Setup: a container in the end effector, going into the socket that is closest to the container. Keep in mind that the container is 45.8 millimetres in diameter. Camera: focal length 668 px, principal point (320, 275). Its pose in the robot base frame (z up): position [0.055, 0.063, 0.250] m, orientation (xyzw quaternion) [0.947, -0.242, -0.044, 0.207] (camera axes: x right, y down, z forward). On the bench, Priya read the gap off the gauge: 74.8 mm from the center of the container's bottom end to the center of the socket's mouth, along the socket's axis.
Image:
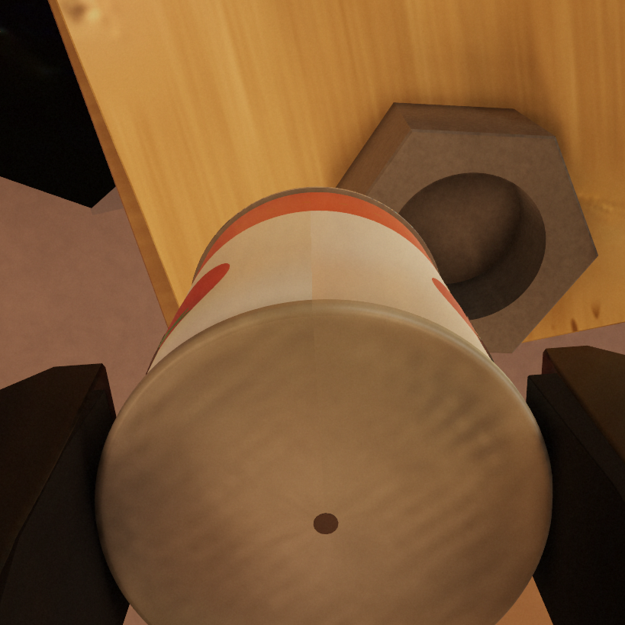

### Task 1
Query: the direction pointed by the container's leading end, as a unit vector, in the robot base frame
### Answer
[-0.05, -0.09, -0.99]
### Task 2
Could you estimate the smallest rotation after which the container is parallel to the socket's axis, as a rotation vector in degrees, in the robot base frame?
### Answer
[5, -3, 0]
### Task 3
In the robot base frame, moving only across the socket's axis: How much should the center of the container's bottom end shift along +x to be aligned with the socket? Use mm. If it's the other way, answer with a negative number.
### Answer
+30.4
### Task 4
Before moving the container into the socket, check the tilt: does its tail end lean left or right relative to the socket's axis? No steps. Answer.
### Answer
right
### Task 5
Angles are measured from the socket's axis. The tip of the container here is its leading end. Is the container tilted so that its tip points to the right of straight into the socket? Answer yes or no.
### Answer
no
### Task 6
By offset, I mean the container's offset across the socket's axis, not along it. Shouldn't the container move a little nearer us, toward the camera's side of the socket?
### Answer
No
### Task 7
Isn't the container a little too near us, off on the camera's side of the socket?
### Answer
Yes
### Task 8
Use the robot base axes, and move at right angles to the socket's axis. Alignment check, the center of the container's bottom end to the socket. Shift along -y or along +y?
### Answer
-y
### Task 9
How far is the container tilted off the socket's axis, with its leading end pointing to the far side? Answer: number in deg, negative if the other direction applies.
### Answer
+6
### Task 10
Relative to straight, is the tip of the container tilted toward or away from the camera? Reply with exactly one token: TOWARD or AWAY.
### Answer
AWAY
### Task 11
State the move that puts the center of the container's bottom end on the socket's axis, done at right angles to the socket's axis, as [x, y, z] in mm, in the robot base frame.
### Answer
[30.4, -38.2, 0.0]
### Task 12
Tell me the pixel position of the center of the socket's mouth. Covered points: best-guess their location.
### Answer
(465, 250)
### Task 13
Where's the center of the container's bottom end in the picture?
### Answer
(317, 310)
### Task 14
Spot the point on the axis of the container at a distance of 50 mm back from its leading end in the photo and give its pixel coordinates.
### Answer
(323, 472)
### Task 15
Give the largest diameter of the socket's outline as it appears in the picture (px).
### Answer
163 px
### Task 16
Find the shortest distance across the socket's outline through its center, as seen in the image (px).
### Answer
144 px
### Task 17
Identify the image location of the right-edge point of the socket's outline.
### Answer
(544, 224)
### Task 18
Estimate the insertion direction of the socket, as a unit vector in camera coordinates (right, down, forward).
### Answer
[-0.02, -0.41, 0.91]
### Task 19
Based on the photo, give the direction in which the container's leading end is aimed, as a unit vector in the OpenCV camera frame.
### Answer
[-0.02, -0.31, 0.95]
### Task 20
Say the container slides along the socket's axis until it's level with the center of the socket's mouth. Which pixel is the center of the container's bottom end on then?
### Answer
(314, 189)
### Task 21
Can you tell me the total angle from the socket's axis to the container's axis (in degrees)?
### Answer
6°
